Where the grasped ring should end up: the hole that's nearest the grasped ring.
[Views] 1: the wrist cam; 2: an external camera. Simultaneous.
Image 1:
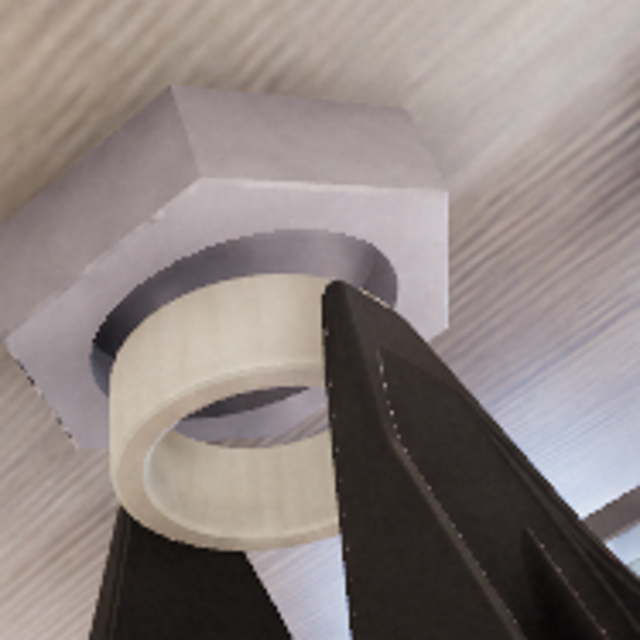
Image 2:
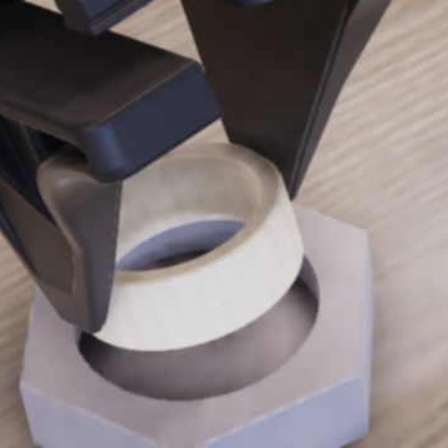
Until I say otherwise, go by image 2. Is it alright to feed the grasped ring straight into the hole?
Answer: No. Tilt the grasped ring's tail end 6 deg right and 11 deg closer to the camera, pivoting on its leading end. Then slide it straight in.

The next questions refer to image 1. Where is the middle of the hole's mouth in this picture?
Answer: [248, 333]

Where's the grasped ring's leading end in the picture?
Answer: [264, 379]

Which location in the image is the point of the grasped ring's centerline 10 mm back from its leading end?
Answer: [272, 438]

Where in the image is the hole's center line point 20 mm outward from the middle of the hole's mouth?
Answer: [289, 456]

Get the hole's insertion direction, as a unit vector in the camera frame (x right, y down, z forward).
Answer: [-0.29, -0.77, 0.56]

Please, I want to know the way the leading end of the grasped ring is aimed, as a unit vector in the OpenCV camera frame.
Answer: [-0.12, -0.71, 0.69]

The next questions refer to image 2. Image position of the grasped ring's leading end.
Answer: [189, 276]

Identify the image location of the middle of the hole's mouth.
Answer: [194, 305]

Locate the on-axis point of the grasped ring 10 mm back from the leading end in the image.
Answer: [174, 232]

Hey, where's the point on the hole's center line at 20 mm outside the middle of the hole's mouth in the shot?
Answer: [180, 228]

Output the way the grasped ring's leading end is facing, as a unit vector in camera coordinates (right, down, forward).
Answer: [0.28, 0.80, 0.54]

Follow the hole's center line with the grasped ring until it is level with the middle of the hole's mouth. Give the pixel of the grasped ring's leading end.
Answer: [195, 305]

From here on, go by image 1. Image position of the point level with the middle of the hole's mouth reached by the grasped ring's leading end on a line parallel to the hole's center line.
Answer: [249, 333]

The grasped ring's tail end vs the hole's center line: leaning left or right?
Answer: left

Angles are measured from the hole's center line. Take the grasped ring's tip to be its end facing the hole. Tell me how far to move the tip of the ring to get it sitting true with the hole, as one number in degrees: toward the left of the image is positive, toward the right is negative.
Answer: 9°
